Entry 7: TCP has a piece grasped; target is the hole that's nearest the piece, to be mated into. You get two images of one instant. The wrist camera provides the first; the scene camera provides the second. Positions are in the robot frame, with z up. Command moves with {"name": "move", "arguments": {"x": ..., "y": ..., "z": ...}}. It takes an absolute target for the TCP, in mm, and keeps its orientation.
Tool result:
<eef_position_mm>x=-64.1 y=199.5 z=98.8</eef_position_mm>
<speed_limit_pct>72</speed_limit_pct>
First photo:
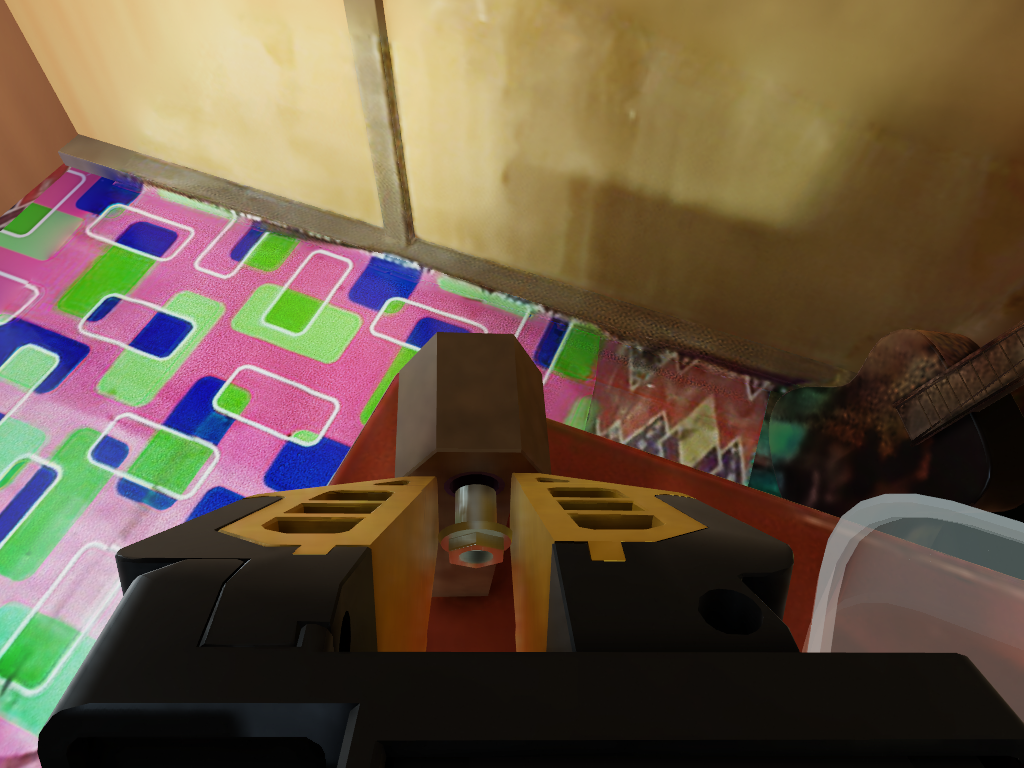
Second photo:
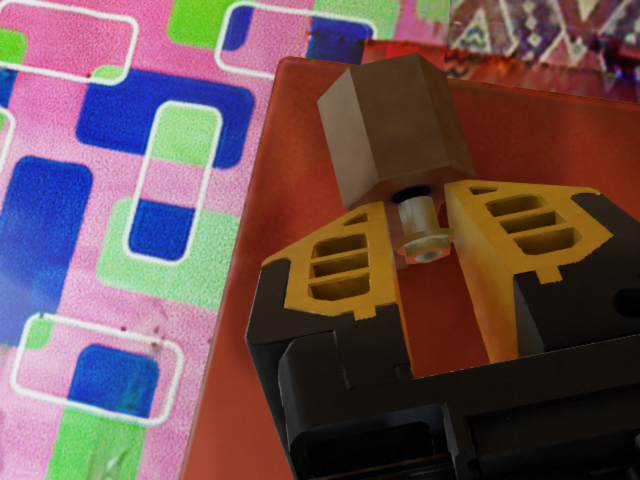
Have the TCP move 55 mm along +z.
{"name": "move", "arguments": {"x": -64.1, "y": 199.5, "z": 153.8}}
